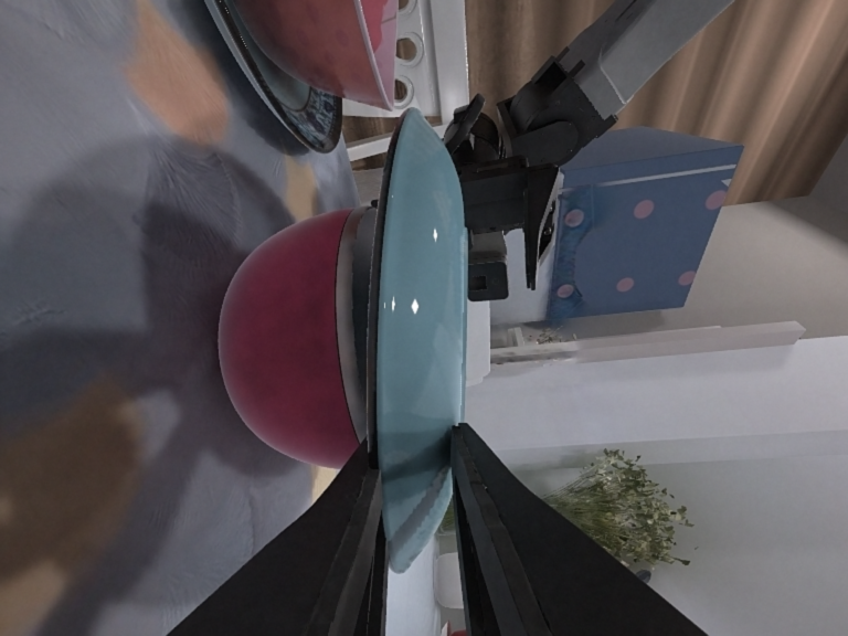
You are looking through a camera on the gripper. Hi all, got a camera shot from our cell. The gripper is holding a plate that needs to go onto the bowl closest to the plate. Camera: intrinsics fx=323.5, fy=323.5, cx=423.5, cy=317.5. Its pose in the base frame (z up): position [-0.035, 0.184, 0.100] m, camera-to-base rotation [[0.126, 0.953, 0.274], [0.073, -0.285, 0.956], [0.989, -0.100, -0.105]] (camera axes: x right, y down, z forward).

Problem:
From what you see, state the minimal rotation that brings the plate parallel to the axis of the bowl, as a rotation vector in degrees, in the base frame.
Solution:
[-2, -7, 0]

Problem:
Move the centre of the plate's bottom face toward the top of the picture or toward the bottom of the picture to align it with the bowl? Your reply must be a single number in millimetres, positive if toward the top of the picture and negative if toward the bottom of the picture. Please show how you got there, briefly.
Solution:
Leading end at (419, 333), bowl at (393, 334)
Gap along the axis ≈ 13.9 mm
Pushed straight on, it lands at (390, 335)
Its miss has a component of 1.6 px toward the bottom of the picture
Scale that way ≈ 2.04 px/mm
Offset = 1.6 / 2.04 = 0.8 mm
Answer: +0.8

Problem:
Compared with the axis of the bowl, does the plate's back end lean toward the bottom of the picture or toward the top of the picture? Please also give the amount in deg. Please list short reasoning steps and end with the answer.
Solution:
Leading end at (419, 333)
20 mm back along its center line: (461, 334)
If it were straight, that would be at (461, 329)
The difference has a component of 5.2 px toward the bottom of the picture
At about 2.13 px/mm, that's 5.2 / 2.13 = 2.4 mm
Its back end leans asin(2.4 / 20) = 7° that way, so its leading end points toward the top of the picture
Answer: 7° down

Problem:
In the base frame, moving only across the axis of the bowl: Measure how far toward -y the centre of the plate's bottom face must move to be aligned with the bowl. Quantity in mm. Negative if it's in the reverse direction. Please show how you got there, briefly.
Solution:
Move toward the bottom of the picture ≈ -0.8 mm, along [0.95, -0.32, 0.00]
Move away from the viewer ≈ 5.7 mm, along [0.32, 0.95, 0.00]
y: -0.8 × -0.32 + 5.7 × 0.95 = 5.7 mm
Answer: -5.7

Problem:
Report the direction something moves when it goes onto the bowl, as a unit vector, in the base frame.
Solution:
[0.00, 0.00, -1.00]

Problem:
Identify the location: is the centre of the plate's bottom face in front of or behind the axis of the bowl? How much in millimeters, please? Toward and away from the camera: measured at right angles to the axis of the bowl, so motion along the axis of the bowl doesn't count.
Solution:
Can't tell exactly from this view: somewhere between 11.0 mm in front and 1.0 mm behind. I'd look again from closer, or from another side.

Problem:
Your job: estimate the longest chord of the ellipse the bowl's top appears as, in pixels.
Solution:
264

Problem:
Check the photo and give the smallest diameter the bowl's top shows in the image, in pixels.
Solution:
58

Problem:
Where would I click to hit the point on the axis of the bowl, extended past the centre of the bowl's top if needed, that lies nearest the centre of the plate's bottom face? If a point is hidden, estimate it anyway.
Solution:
(420, 331)
